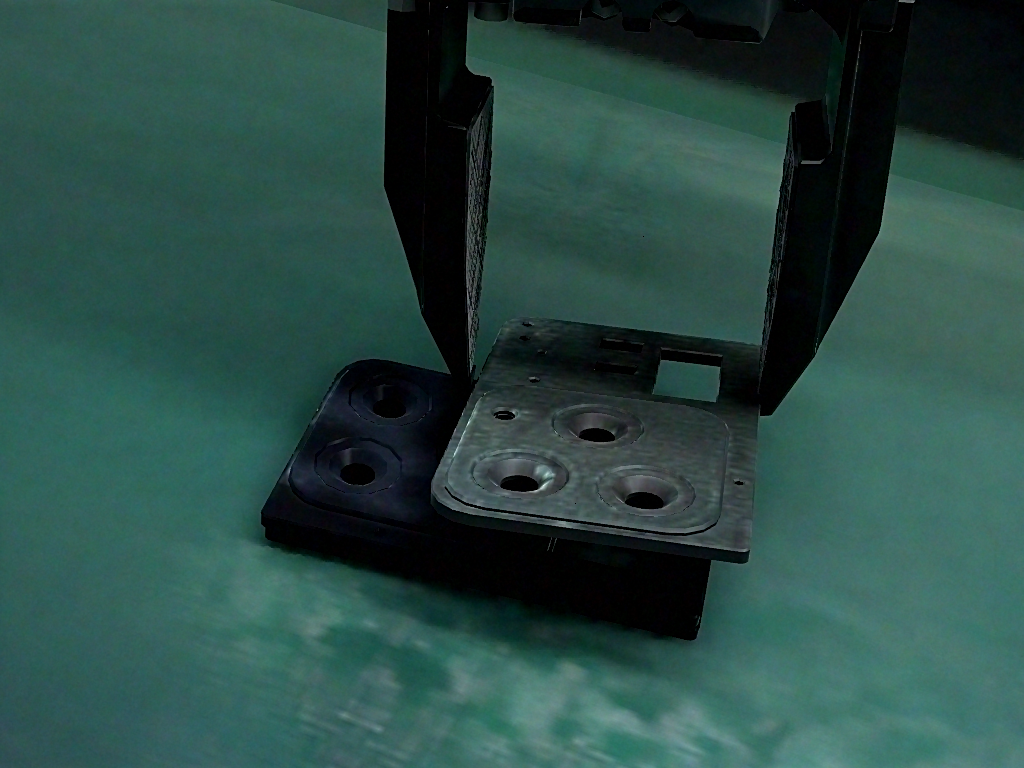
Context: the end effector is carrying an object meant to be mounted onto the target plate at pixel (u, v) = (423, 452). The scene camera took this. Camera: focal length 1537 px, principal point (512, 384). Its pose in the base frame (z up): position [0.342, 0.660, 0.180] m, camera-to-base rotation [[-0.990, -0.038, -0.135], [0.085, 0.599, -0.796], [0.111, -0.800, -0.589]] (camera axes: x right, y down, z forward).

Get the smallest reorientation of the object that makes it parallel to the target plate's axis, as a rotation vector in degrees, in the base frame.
[-10, -2, 0]

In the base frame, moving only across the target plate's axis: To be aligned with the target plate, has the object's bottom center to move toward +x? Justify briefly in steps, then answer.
Move to the right ≈ -31.9 mm, along [-0.98, 0.18, 0.00]
Move further from the camera ≈ -0.2 mm, along [-0.18, -0.98, 0.00]
x: -31.9 × -0.98 + -0.2 × -0.18 = 31.3 mm
=> Yes

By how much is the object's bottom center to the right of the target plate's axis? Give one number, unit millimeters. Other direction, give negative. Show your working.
Bottom at (610, 428), target plate at (423, 452)
Gap along the axis ≈ 11.1 mm
Pushed straight on, it lands at (601, 477)
Its miss has a component of 180.0 px to the right
Scale that way ≈ 5.64 px/mm
Offset = 180.0 / 5.64 = 31.9 mm
=> 31.9

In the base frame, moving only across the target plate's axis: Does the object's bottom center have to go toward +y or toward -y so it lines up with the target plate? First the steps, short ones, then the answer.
Move to the right ≈ -31.9 mm, along [-0.98, 0.18, 0.00]
Move further from the camera ≈ -0.2 mm, along [-0.18, -0.98, 0.00]
y: -31.9 × 0.18 + -0.2 × -0.98 = -5.5 mm
=> -y

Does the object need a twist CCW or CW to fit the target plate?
It needs a 2° twist CW.

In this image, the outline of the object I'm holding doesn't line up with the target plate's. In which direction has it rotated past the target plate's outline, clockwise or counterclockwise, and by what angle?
Counterclockwise, 2°.

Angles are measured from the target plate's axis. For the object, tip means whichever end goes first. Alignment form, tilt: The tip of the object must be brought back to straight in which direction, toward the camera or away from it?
The tip must be brought back 9° away from the camera.

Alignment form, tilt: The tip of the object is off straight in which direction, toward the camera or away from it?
The tip is off straight by 9° toward the camera.

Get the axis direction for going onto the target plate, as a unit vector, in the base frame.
[0.00, 0.00, -1.00]

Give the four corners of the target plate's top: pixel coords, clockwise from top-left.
(347, 350), (569, 400), (512, 571), (257, 510)

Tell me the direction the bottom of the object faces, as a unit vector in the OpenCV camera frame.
[-0.05, 0.89, 0.45]

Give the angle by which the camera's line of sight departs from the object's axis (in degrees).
62
